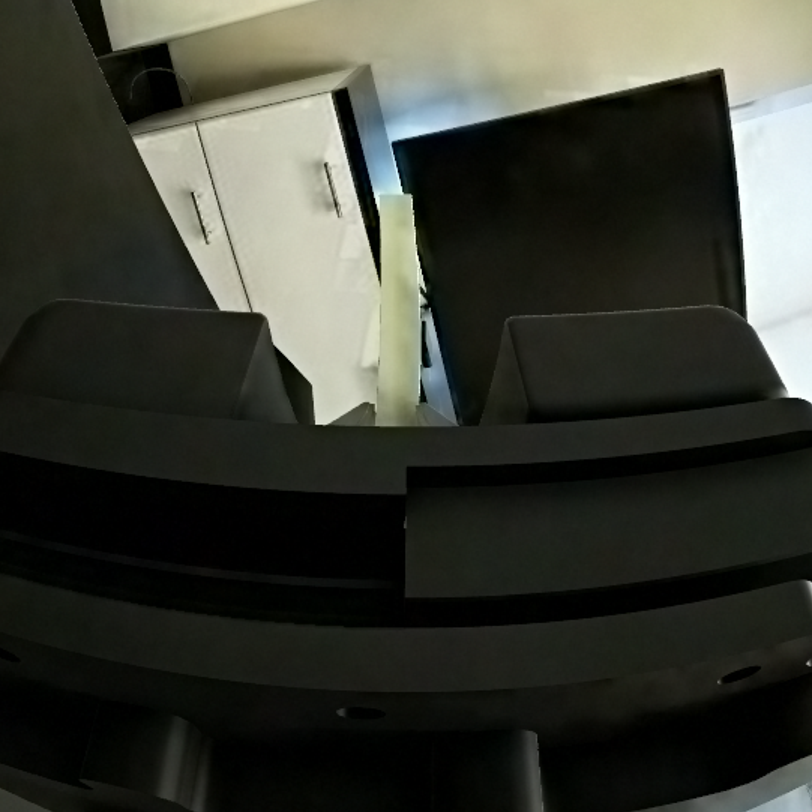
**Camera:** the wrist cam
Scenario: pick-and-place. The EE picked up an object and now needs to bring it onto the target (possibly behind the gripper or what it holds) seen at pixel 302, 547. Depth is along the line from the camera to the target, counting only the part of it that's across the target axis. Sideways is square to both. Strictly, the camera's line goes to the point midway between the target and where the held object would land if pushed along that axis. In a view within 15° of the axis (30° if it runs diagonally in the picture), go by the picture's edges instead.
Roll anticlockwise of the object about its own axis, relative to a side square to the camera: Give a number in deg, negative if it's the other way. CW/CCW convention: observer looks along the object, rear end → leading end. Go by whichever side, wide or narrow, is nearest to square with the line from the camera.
-22.0
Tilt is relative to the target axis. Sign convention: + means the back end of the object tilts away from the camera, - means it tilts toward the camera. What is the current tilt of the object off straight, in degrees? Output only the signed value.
+9.6
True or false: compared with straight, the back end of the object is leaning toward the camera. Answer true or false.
false
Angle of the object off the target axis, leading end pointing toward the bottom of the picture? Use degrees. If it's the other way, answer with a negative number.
-10.9
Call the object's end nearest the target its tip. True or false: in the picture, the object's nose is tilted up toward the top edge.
True
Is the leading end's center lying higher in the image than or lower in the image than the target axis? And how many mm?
Higher, 45 mm
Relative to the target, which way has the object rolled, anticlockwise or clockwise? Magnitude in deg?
Clockwise, 3.0°
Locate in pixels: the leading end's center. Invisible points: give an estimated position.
[378, 383]
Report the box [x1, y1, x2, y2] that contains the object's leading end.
[369, 193, 383, 538]
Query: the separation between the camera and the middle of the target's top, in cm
22.0 cm
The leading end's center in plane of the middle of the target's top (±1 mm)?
No
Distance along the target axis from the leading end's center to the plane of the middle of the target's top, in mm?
33 mm
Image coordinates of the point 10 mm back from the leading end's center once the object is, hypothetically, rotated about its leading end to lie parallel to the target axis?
[412, 376]
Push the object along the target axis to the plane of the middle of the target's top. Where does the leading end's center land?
[270, 401]
